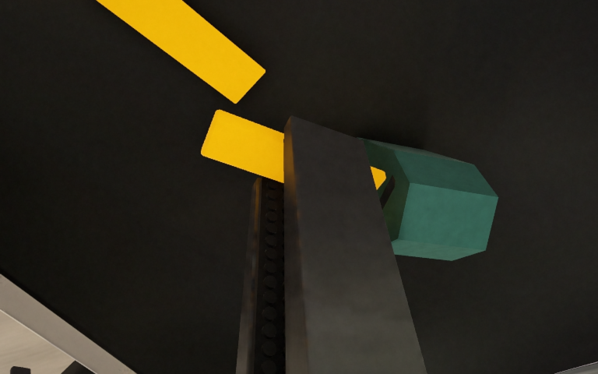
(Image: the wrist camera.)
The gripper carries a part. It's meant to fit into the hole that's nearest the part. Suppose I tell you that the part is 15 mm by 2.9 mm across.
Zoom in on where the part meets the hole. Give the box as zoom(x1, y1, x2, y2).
zoom(160, 40, 410, 290)
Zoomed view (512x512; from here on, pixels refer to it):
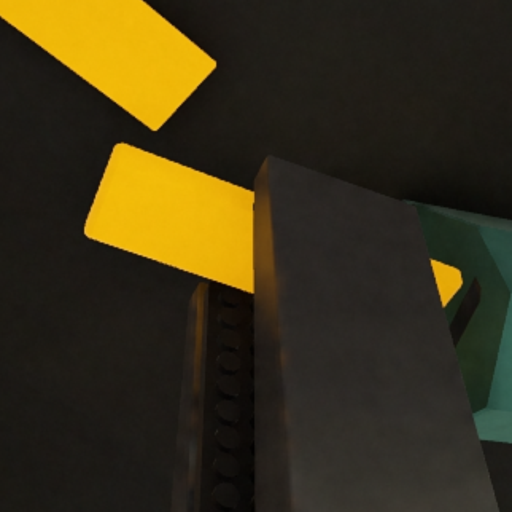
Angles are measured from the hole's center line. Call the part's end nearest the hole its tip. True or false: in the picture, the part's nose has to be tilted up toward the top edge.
True
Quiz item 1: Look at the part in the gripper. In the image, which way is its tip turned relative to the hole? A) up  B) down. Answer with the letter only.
B
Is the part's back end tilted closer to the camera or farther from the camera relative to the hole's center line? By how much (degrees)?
1° closer
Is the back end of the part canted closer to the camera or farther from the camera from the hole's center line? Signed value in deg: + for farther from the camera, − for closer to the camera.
-1
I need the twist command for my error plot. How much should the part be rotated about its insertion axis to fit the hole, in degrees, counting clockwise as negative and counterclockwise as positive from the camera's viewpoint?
7°
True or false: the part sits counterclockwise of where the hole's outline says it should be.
False.
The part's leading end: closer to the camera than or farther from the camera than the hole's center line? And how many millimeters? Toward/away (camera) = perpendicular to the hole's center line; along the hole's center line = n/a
0.2 mm closer
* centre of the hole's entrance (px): [455, 331]
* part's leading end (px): [436, 312]
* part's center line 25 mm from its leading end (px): [281, 257]
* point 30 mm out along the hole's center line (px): [259, 302]
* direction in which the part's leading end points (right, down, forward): [0.91, 0.31, 0.28]
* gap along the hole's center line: 3.5 mm
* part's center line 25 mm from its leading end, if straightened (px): [272, 287]
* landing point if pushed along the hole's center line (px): [458, 316]
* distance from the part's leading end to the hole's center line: 2.3 mm
